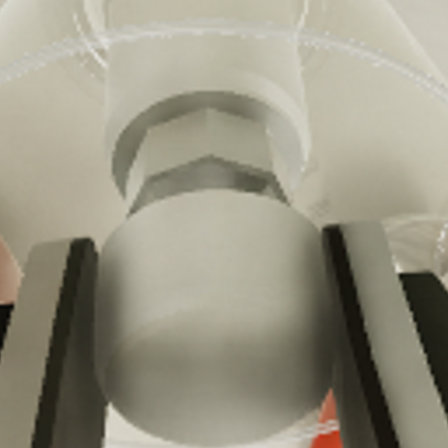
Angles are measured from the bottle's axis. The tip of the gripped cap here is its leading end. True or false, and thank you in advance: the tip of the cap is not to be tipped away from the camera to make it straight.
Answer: True

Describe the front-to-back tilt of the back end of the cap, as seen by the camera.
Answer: Leaning toward the camera

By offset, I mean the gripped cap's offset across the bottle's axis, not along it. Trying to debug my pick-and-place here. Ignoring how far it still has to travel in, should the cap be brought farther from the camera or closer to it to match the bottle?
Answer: Farther

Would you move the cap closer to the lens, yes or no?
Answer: No

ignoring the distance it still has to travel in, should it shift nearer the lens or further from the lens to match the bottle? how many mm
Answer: further from the lens, 3 mm
